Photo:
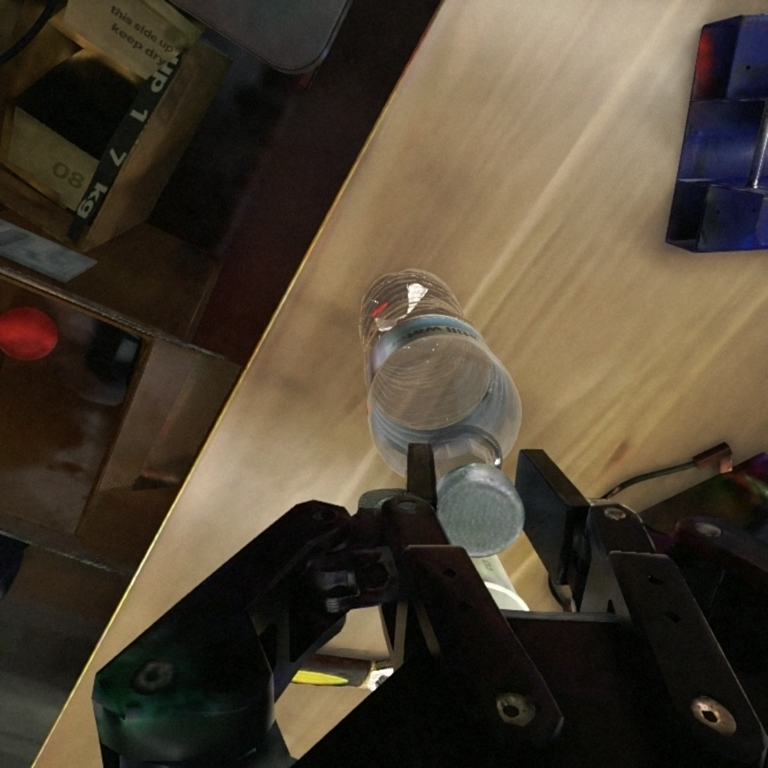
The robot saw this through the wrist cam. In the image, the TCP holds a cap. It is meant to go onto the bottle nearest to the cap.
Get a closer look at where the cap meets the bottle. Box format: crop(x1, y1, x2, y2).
crop(350, 370, 540, 560)
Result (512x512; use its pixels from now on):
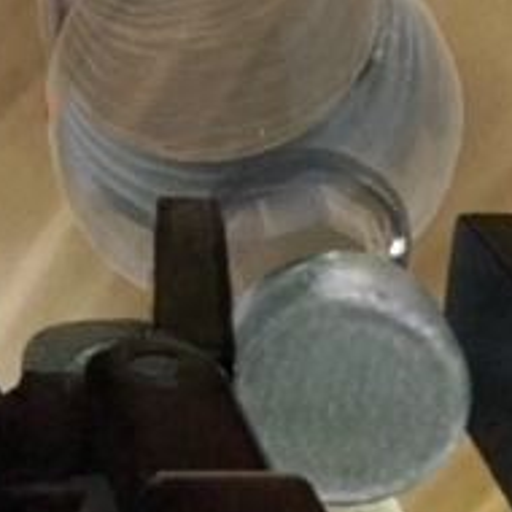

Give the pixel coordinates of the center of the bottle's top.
(312,288)

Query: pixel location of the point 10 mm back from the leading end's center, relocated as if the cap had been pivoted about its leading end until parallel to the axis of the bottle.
(353,413)

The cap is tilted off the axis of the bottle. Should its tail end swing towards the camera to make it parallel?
no

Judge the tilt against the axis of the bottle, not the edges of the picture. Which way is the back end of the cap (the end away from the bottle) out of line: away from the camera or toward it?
Toward it

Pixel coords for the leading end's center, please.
(334,355)

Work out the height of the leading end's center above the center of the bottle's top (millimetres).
21.9 mm

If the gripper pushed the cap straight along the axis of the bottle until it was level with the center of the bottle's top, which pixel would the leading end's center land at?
(298,247)

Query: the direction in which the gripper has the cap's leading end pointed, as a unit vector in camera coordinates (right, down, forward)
[-0.02, -0.36, 0.93]

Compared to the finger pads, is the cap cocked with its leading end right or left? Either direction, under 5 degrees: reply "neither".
neither

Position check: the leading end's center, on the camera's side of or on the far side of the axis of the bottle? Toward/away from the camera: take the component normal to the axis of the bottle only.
camera's side

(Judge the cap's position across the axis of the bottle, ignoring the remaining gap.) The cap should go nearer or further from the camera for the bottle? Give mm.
Further, 6.5 mm.

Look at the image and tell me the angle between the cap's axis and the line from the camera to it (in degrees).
34.2 degrees

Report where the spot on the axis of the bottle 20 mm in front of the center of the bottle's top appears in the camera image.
(345,388)

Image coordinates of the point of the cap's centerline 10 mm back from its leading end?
(350,408)
